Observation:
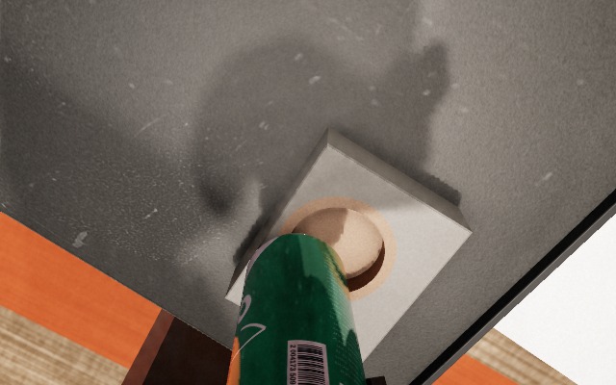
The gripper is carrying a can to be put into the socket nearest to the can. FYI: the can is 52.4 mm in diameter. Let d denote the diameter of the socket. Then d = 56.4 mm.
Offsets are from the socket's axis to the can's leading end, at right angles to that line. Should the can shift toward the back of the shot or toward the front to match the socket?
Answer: Toward the front
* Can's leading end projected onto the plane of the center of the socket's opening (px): (298, 251)
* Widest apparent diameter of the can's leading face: 87 px
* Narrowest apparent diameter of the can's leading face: 76 px
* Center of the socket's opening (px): (335, 252)
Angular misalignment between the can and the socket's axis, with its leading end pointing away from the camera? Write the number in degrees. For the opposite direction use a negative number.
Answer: 1
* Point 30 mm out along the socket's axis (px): (336, 279)
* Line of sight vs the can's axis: 29°
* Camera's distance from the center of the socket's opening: 29.9 cm
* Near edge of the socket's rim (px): (339, 207)
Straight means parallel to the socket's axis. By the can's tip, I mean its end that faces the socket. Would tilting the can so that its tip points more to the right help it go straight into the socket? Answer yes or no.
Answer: yes
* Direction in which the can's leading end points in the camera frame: [-0.03, -0.35, 0.93]
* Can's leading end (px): (295, 271)
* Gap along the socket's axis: 22.3 mm
